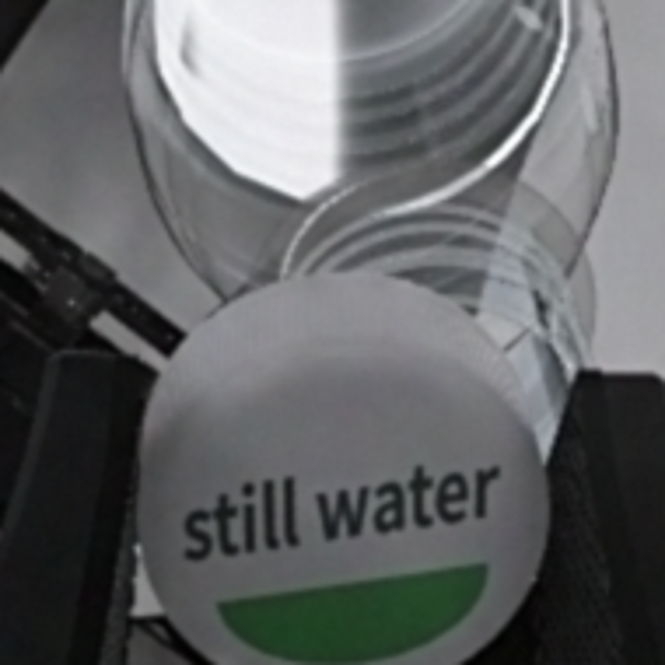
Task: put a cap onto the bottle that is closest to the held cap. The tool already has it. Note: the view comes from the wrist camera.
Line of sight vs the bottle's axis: 34°
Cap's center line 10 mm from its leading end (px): (344, 516)
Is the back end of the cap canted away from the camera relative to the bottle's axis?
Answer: No
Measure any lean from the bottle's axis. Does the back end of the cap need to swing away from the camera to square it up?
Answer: Yes
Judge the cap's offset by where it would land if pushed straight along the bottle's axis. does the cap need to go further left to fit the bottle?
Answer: no
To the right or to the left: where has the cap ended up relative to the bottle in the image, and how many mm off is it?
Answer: To the left, 8.6 mm
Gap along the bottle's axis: 2.0 mm
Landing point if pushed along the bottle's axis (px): (336, 435)
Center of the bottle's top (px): (442, 428)
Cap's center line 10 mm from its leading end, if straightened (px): (346, 525)
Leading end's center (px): (338, 449)
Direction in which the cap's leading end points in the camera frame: [-0.08, -0.32, 0.94]
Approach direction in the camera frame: [-0.09, -0.40, 0.91]
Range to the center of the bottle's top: 14.6 cm
